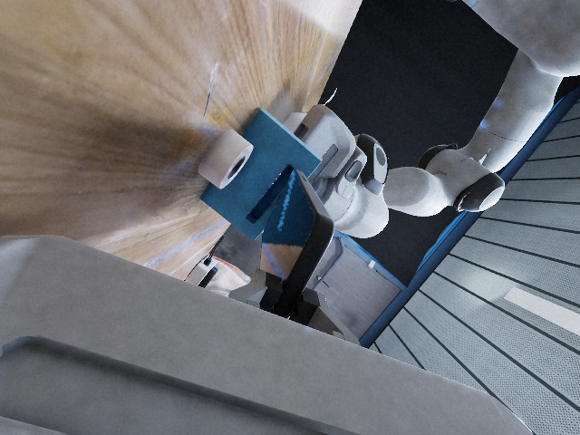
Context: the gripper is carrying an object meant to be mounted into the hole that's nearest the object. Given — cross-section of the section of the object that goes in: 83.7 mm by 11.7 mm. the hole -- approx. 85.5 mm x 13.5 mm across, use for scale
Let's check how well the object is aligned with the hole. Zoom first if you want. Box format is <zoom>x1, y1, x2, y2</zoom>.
<zoom>130, 80, 360, 310</zoom>
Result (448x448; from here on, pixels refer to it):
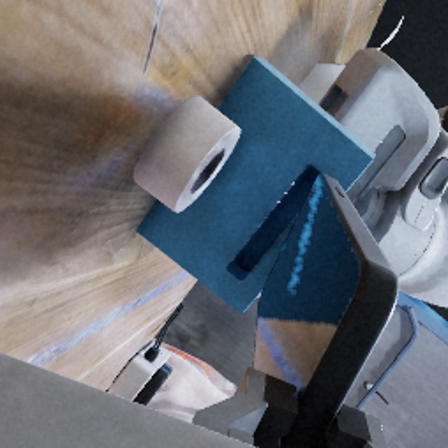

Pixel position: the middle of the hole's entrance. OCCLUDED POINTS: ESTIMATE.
(273, 225)

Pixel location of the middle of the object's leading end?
(296, 240)

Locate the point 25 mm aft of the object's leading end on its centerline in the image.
(297, 253)

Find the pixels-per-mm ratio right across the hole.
1.6

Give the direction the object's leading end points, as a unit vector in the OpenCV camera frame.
[-0.06, -0.32, 0.94]

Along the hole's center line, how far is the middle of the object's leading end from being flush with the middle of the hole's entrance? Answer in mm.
Can't tell exactly at this size: about 0 to 20 mm. A closer look would settle it.

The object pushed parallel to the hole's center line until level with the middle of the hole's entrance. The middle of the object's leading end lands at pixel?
(300, 233)

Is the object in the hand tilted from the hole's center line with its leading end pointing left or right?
left

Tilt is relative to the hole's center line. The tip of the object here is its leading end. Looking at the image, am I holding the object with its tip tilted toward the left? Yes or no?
Yes

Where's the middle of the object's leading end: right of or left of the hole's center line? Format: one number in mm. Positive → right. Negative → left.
16

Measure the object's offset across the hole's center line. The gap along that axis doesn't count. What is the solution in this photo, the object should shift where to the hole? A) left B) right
A

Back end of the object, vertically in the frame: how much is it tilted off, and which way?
2°, up

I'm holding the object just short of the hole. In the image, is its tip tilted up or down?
Down

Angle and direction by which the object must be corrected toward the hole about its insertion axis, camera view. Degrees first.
13° clockwise

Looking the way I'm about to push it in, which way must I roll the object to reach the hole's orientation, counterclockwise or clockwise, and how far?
Clockwise, 13°.

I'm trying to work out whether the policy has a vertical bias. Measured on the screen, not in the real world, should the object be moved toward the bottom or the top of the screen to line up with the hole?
Top
